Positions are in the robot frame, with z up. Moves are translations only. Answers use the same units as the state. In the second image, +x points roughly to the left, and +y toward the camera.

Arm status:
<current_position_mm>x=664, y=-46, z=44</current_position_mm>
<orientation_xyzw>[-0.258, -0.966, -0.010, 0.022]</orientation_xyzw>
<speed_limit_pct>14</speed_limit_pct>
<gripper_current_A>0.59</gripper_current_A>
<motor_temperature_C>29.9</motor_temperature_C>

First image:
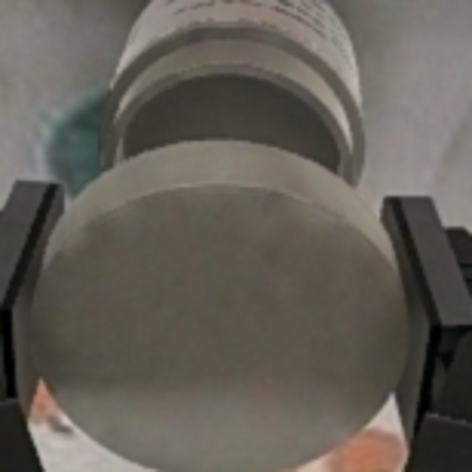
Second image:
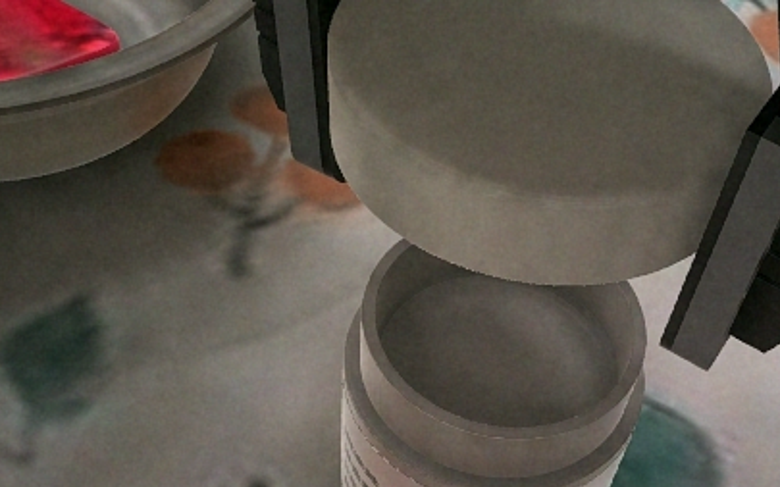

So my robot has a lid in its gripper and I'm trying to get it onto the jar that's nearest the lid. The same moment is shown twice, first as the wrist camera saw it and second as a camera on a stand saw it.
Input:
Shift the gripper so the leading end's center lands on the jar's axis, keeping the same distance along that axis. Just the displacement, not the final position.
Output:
x=0, y=1, z=0
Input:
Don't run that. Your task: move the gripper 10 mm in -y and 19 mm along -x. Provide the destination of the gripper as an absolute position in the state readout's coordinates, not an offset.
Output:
x=645, y=-56, z=44
